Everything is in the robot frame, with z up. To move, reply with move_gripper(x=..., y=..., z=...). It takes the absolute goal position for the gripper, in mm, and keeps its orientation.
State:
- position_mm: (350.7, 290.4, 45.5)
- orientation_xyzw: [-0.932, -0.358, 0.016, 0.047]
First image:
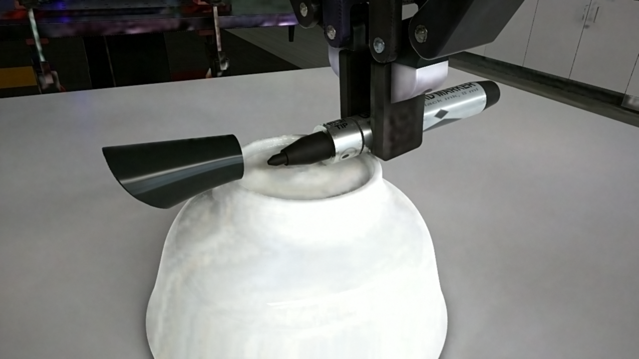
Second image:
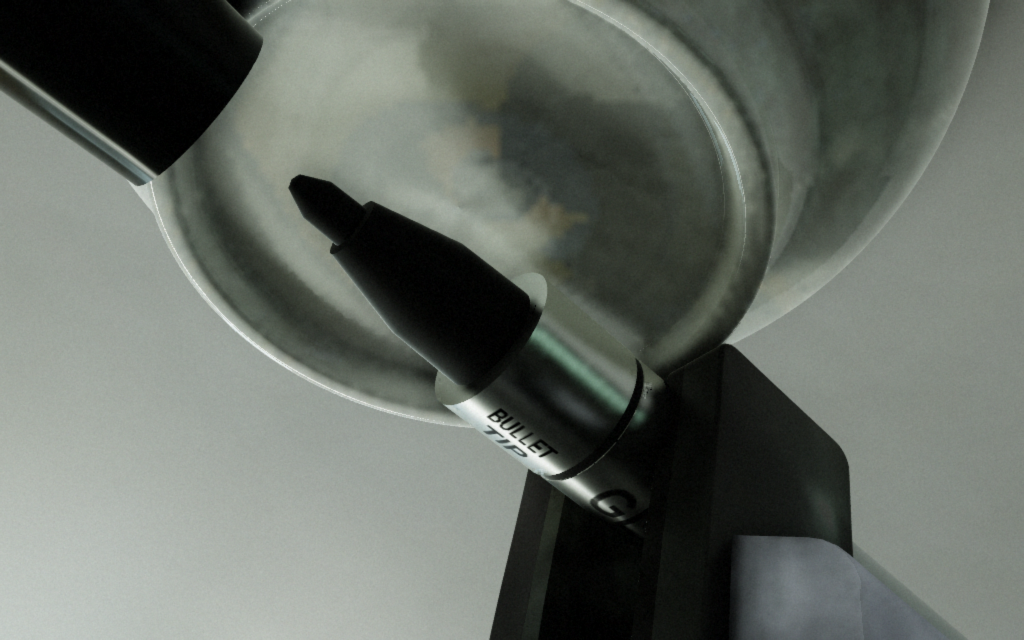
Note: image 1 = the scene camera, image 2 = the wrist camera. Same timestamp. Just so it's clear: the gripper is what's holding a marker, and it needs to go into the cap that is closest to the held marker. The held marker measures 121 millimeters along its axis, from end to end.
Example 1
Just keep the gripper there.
move_gripper(x=350.7, y=290.4, z=45.5)
